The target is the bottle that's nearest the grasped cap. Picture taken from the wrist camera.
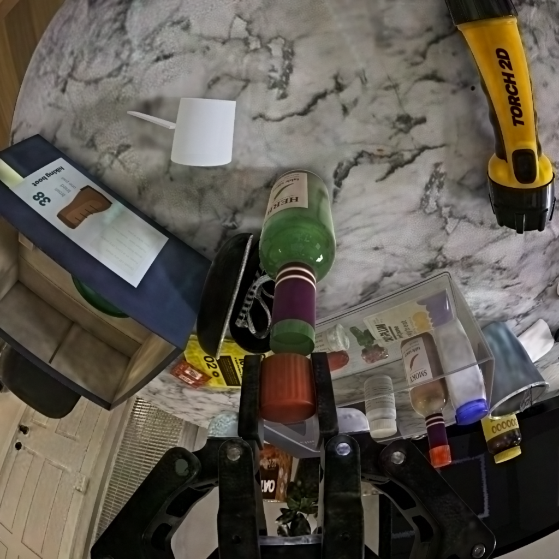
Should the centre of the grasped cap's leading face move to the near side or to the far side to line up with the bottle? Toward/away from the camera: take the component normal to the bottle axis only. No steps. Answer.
Near side

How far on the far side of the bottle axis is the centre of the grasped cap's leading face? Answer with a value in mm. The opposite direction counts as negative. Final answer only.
1.6

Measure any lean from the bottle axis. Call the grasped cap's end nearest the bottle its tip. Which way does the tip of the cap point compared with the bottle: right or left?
Left

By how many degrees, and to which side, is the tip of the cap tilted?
5° to the left
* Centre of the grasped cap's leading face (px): x=285, y=368
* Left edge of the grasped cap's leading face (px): x=258, y=367
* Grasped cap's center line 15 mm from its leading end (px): x=286, y=398
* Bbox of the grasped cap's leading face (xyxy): [258, 352, 313, 381]

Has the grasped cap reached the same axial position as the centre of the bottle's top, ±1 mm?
No
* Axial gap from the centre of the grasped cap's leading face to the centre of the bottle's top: 10.8 mm
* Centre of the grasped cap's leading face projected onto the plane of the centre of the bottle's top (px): x=287, y=348
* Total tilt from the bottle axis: 5°
